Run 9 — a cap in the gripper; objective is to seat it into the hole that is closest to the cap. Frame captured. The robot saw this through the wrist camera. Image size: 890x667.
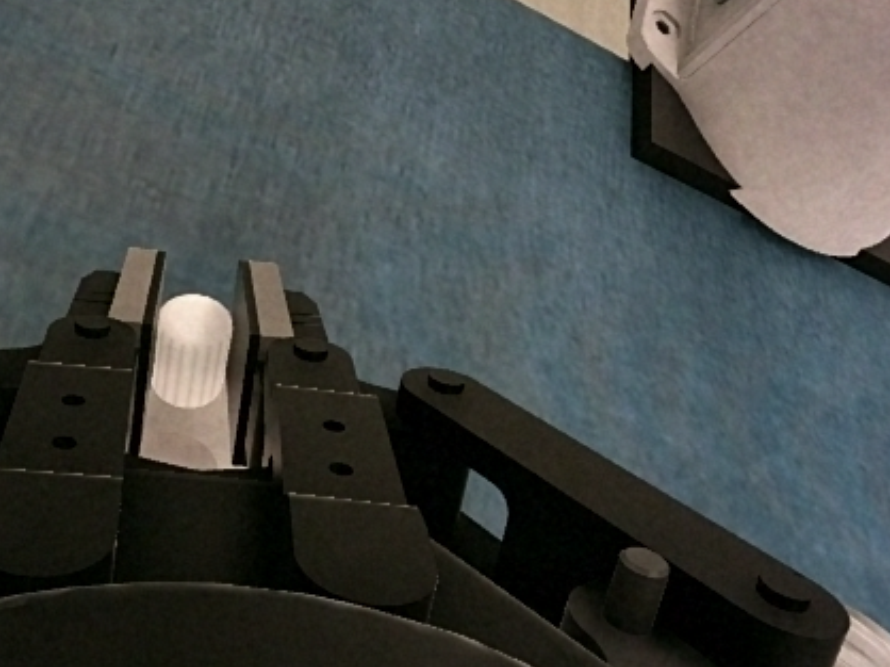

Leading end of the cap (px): (186, 384)
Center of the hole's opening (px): (172, 466)
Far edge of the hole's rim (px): (178, 433)
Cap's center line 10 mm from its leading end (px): (191, 348)
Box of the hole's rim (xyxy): [126, 432, 217, 502]
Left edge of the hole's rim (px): (126, 458)
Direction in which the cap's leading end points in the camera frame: [-0.14, 0.72, 0.68]
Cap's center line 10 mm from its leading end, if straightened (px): (193, 344)
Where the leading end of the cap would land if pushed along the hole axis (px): (174, 452)
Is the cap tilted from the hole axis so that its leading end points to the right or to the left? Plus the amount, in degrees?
Right, 1 deg
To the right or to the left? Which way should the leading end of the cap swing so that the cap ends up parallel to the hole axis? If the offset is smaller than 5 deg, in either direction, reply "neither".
neither
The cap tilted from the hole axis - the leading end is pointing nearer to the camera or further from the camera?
Further
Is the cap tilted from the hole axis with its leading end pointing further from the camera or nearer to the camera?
Further
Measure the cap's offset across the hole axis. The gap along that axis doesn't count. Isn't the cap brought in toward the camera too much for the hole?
No
